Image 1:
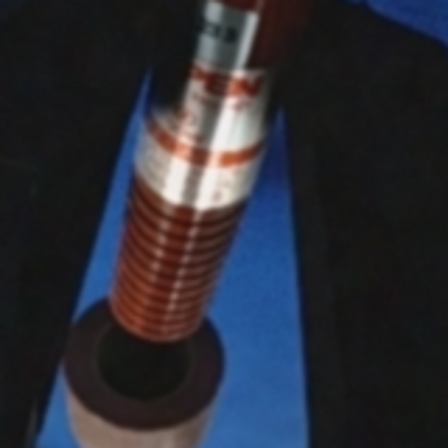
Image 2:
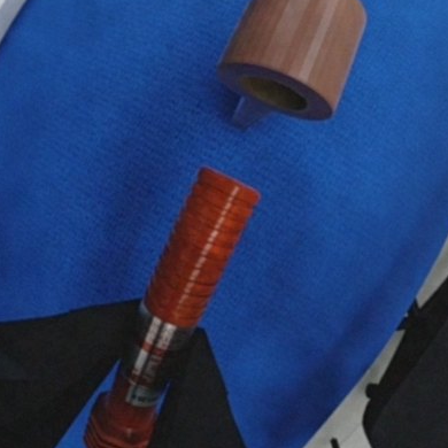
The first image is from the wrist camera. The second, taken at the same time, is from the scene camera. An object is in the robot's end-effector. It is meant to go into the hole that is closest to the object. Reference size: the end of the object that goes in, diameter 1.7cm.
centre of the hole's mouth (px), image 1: [143, 356]
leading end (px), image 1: [158, 300]
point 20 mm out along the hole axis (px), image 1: [146, 310]
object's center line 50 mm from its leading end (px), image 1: [211, 103]
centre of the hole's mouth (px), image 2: [273, 94]
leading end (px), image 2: [231, 178]
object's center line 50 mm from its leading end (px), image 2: [158, 336]
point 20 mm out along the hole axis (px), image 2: [244, 165]
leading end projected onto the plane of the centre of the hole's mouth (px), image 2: [266, 91]
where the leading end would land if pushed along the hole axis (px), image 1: [153, 357]
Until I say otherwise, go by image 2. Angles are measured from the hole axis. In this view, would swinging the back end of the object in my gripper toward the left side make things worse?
Yes
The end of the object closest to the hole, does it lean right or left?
It leans right.
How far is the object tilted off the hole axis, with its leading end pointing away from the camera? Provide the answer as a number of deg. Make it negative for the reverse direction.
-2.9
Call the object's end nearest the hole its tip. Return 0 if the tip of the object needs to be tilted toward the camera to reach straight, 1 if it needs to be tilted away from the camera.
1
